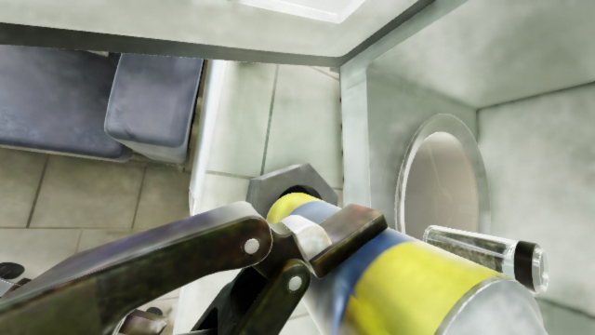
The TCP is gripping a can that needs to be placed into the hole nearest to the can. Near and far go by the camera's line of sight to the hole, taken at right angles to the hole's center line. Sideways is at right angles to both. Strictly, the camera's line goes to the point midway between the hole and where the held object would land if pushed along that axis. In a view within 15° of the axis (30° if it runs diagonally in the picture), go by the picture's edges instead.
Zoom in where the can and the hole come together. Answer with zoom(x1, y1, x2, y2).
zoom(170, 25, 480, 335)
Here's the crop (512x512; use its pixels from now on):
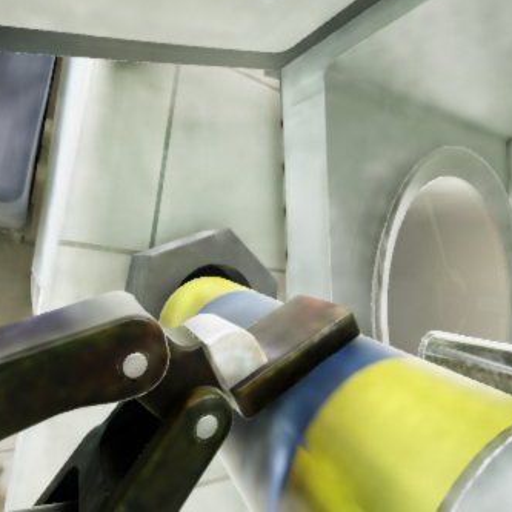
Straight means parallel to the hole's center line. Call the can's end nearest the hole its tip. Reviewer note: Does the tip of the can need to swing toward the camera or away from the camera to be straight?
The tip needs to swing 7° toward the camera.
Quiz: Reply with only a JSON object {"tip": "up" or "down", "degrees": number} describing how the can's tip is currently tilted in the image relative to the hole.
{"tip": "up", "degrees": 8}
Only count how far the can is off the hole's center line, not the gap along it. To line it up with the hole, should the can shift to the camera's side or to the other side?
the other side
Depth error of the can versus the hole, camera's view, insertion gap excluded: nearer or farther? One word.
nearer
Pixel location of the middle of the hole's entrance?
(215, 315)
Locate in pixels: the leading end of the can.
(206, 326)
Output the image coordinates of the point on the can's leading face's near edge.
(161, 309)
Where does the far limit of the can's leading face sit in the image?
(246, 341)
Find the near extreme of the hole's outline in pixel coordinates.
(172, 298)
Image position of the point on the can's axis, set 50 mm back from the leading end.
(247, 361)
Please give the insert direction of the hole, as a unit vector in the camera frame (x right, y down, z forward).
[-0.51, 0.05, 0.86]
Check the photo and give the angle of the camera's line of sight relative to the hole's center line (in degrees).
33°
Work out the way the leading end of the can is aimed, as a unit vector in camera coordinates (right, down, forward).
[-0.36, -0.03, 0.93]
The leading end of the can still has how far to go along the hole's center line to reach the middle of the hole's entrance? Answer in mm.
6 mm
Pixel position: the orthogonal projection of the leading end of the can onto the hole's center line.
(221, 316)
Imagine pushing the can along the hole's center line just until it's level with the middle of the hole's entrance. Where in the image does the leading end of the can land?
(201, 324)
